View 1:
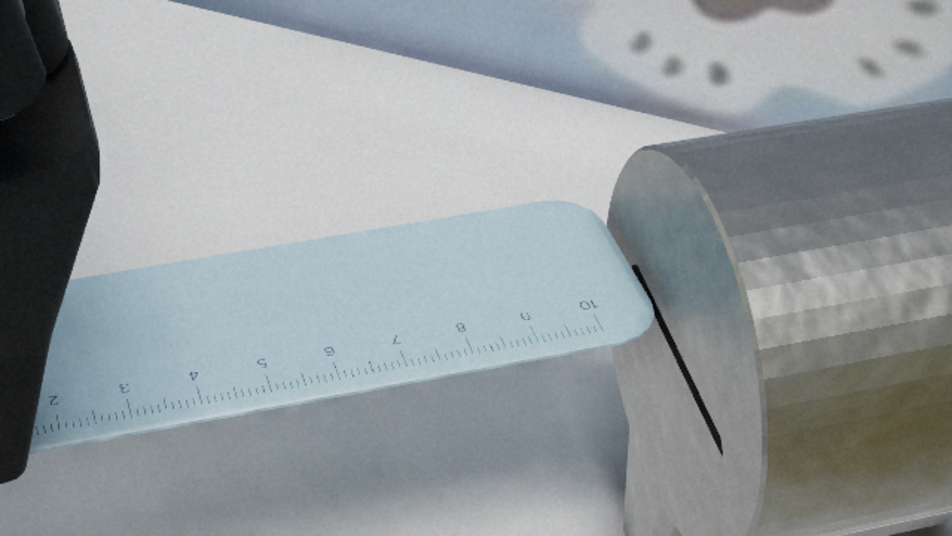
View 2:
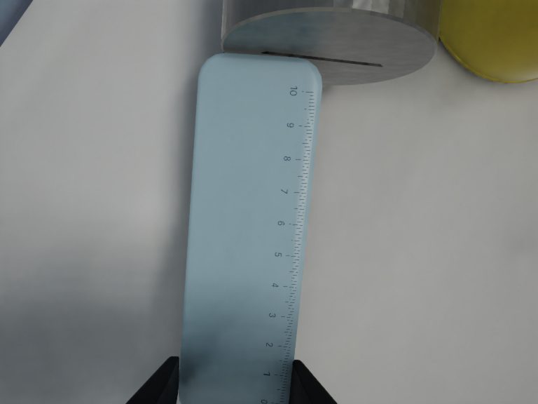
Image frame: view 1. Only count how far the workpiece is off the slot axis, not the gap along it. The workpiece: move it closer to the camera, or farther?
Closer

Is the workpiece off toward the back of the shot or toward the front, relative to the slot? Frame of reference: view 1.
Toward the back

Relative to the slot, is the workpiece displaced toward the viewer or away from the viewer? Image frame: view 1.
Away from the viewer

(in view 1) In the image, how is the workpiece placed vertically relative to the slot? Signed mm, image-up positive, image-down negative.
+15.6 mm

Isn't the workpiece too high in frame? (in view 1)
Yes

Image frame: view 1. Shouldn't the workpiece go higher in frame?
No
